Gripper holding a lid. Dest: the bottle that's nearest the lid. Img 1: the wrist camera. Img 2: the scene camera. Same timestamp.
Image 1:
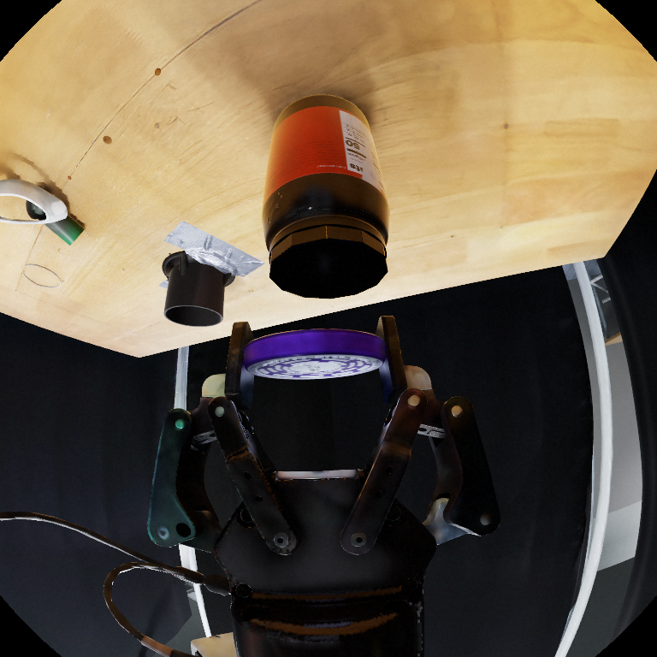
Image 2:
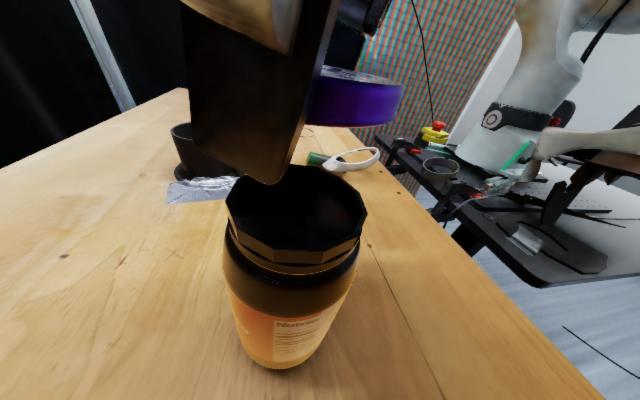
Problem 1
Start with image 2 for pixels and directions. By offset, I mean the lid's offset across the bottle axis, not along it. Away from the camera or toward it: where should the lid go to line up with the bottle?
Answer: Toward it
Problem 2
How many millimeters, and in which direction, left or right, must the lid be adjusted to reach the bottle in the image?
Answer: 3.7 mm, right
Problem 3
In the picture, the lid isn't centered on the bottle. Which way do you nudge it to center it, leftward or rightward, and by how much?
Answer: Rightward, 3.7 mm
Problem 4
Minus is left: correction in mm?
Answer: 3.7 mm
